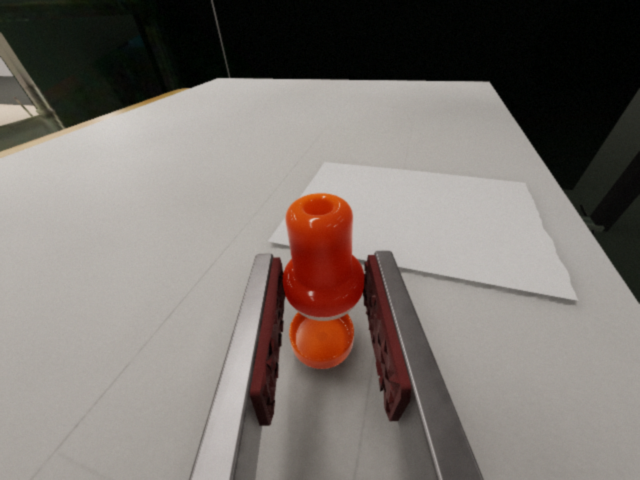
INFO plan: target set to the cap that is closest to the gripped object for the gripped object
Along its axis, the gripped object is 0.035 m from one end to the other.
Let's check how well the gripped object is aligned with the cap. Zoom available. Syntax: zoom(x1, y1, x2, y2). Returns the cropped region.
zoom(250, 200, 520, 470)
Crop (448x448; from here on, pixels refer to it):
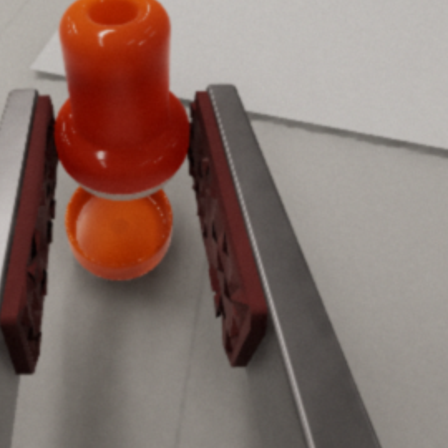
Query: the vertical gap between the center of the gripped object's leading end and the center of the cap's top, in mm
21.0
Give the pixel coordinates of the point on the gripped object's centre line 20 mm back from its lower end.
[118, 84]
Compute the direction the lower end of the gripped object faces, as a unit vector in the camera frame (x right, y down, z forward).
[0.06, 0.77, 0.63]
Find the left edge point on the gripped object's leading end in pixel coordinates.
[70, 161]
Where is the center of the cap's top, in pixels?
[118, 213]
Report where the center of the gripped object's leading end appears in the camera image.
[123, 157]
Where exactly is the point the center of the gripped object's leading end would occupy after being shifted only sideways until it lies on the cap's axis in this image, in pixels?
[114, 158]
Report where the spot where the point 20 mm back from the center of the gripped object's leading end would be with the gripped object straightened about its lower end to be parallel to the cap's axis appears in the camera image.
[119, 86]
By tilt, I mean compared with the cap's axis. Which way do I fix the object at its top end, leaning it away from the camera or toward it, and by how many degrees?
Toward the camera, 2°
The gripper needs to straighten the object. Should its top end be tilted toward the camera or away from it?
toward
